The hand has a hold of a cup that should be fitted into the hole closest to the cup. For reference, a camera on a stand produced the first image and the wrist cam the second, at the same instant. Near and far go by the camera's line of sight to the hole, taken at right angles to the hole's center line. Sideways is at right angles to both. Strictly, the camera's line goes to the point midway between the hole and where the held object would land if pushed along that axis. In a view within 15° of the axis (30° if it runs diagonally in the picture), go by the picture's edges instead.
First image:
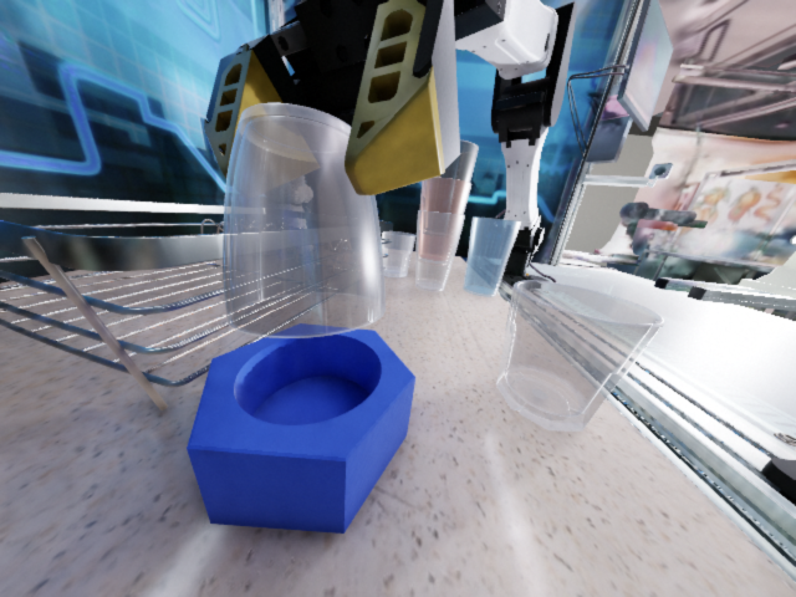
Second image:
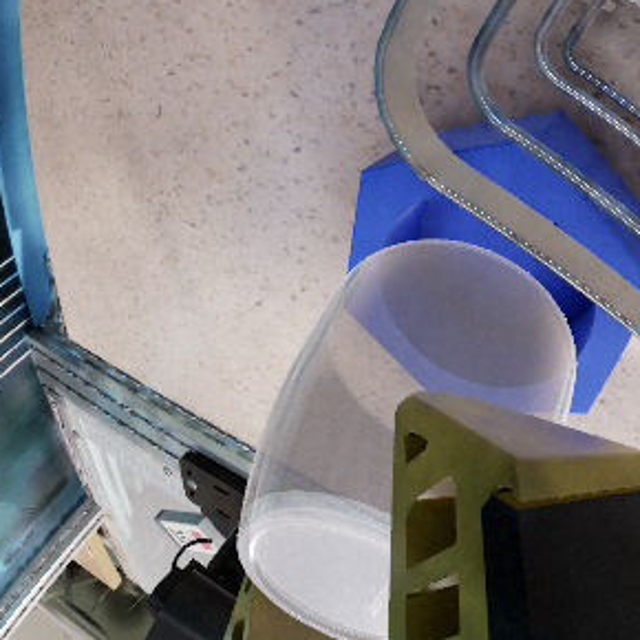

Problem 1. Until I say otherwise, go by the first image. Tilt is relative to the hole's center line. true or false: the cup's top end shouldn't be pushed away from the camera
true
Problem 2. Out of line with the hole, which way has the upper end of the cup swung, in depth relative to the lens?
Away from the lens
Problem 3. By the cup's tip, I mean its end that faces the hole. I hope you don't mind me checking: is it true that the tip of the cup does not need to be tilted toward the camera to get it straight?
Yes
